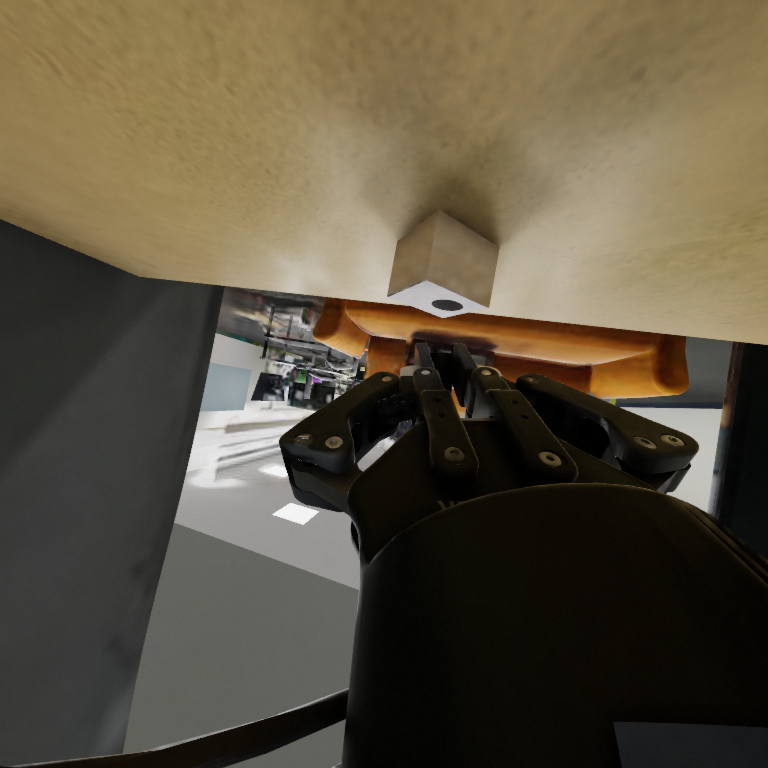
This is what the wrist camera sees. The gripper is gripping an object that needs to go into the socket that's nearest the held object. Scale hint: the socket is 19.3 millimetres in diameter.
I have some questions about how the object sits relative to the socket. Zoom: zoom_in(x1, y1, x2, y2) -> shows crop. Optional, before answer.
zoom_in(390, 270, 500, 380)
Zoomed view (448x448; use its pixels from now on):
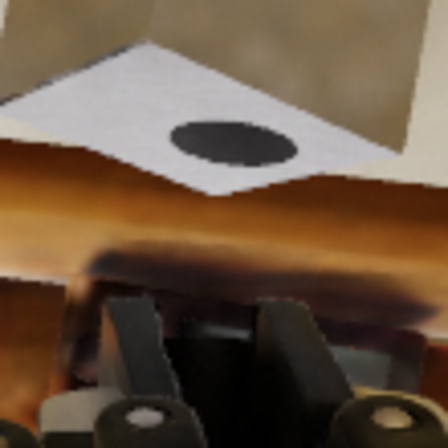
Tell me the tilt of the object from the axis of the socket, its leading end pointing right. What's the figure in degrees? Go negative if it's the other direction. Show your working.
Leading end at (199, 346)
10 mm back along its center line: (199, 412)
If it were straight, that would be at (187, 412)
The difference has a component of 11.6 px right
At about 6.79 px/mm, that's 11.6 / 6.79 = 1.7 mm
Its rear end leans asin(1.7 / 10) = 10° that way, so its leading end points left
Answer: -10
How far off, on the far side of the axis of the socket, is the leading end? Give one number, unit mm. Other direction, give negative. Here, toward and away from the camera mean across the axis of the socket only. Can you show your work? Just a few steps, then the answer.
Leading end at (199, 346), socket at (232, 144)
Gap along the axis ≈ 31.2 mm
Pushed straight in, it lands at (235, 144)
Its miss has a component of 0.1 px towards the camera
Scale that way ≈ 2.28 px/mm
Offset = 0.1 / 2.28 = 0.0 mm
Answer: 0.0
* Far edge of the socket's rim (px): (229, 165)
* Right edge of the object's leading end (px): (257, 346)
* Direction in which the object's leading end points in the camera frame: [0.02, -0.99, 0.10]
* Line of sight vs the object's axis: 78 degrees
